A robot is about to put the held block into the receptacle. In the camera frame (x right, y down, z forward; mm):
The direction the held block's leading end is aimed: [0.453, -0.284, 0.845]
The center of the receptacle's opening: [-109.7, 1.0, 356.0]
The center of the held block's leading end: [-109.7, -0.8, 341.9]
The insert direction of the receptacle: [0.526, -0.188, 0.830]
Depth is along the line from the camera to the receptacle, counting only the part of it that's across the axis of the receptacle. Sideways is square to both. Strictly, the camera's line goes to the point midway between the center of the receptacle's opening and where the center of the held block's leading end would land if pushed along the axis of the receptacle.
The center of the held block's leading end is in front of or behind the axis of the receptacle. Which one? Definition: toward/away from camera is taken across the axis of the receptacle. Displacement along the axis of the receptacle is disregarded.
In front
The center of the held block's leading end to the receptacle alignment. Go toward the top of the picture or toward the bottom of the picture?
Down
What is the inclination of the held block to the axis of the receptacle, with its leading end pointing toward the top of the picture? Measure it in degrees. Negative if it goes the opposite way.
+6
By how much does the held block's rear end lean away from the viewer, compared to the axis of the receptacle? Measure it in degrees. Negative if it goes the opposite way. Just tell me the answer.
-3
